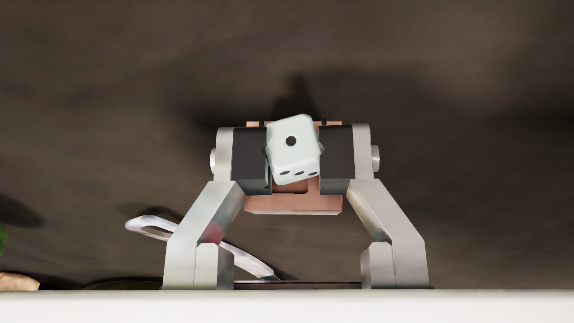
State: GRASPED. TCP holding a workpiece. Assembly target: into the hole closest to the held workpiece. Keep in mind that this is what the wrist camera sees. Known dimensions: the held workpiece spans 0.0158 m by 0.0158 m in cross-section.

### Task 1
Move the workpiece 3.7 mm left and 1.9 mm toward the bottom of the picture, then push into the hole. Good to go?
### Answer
Not yet. Tilt the workpiece's rear end 9 deg toward the bottom of the picture, pivoting on its leading end. Twist it 17 deg clockwise, as seen from its rear end. Then make that move, and push it straight in.
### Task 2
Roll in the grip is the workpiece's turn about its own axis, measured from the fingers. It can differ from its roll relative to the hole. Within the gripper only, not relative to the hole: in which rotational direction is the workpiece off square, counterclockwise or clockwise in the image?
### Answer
Counterclockwise
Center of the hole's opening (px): [284, 169]
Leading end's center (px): [293, 159]
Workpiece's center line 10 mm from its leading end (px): [292, 147]
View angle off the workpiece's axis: 20 deg
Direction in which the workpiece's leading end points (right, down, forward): [0.07, 0.33, 0.94]
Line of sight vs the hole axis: 10 deg
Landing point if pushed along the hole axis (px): [295, 164]
